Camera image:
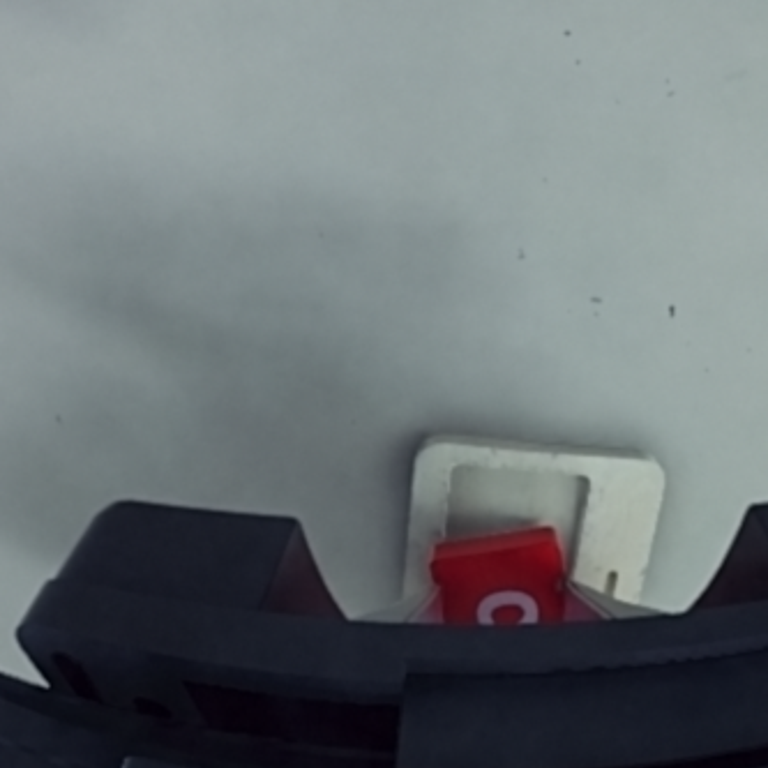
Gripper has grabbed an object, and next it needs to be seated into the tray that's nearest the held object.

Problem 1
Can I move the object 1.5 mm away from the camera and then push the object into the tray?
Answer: Not yet. Roll the object 17° clockwise, as seen from its back end. Then make that move, and slide it straight in.
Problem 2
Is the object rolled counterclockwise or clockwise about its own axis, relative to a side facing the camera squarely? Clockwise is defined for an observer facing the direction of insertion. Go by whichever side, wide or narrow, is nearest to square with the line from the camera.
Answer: Counterclockwise
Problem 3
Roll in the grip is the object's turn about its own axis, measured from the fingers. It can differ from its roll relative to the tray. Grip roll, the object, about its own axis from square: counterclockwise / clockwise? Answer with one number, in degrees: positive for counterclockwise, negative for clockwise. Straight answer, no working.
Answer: 10
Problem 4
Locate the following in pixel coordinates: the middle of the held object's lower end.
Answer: (503,586)
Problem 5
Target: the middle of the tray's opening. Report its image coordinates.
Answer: (504,589)
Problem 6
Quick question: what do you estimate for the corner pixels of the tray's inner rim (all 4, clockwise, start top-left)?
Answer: (451,462), (592,475), (549,690), (427,680)
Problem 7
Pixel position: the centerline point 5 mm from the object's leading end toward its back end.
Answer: (504,596)
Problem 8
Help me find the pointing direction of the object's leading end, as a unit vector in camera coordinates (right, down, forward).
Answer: [0.01, -0.05, 1.00]
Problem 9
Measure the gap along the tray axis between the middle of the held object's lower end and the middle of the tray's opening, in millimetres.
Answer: 0.6 mm
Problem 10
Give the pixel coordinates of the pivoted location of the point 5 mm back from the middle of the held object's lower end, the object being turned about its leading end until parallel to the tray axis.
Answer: (504,596)
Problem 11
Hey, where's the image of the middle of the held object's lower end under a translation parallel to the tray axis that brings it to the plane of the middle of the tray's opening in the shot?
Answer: (503,585)
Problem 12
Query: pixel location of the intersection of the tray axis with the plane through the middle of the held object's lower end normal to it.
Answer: (504,591)
